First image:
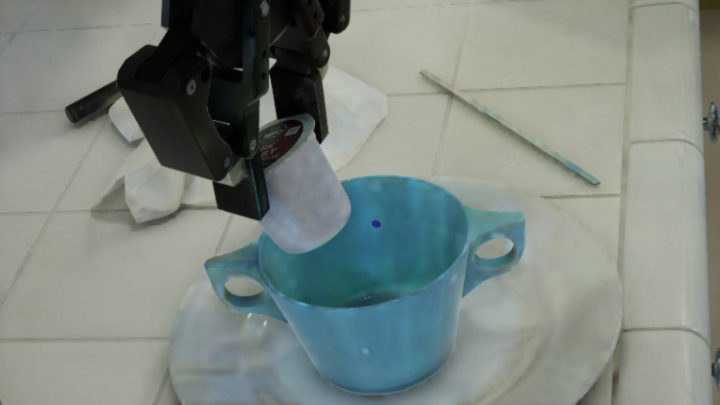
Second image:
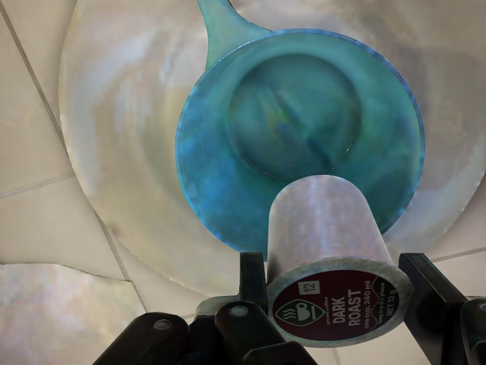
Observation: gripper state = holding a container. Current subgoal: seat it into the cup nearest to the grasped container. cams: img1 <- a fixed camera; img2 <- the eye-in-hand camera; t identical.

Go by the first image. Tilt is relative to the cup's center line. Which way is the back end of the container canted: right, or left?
It's canted left.
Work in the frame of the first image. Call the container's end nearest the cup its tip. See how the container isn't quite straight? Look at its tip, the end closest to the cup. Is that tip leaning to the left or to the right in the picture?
Right
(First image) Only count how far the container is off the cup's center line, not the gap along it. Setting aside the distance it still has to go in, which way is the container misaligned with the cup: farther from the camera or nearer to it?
Farther
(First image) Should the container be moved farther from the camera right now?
No
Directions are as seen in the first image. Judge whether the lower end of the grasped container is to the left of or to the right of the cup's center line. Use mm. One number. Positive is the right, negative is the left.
-18
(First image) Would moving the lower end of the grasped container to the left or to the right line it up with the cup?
Right
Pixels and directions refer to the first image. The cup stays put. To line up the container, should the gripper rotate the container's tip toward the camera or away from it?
Rotate the tip 9° away from the camera.
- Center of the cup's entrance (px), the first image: (362, 238)
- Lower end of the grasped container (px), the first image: (318, 228)
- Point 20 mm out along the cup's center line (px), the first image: (354, 202)
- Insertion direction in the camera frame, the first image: [0.16, 0.80, 0.57]
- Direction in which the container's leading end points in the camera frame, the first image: [0.50, 0.76, 0.42]
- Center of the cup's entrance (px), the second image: (297, 158)
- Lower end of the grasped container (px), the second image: (316, 206)
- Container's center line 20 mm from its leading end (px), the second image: (323, 245)
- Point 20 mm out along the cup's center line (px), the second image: (299, 176)
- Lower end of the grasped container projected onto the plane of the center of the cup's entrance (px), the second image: (315, 198)
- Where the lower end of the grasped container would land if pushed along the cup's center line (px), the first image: (321, 242)
